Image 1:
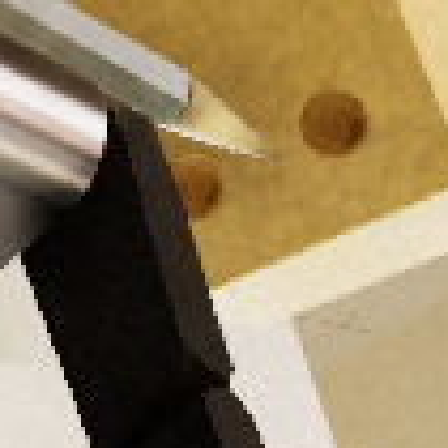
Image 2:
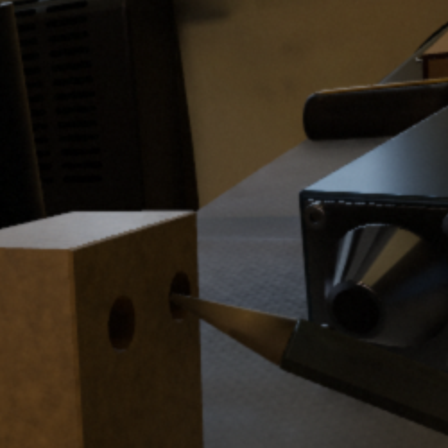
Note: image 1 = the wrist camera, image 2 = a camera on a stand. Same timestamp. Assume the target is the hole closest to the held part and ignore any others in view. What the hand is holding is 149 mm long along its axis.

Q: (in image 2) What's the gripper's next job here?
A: Swing the held part's back end 18° toward the top of the picture and 17° toward the viewer, pivoting on its leading end. Shift the held part 4 mm toward the bottom of the picture and 5 mm toward the viewer. Then guide it straight in.
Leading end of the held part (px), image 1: [277, 159]
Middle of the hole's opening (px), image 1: [332, 122]
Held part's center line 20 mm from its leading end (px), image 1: [143, 84]
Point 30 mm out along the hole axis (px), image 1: [200, 70]
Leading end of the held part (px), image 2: [171, 296]
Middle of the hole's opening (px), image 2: [122, 323]
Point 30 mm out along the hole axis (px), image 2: [357, 342]
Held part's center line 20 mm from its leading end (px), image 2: [318, 353]
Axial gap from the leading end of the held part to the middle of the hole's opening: 5 mm
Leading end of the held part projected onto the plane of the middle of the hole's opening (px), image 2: [140, 294]
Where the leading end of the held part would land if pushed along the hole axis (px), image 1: [296, 165]
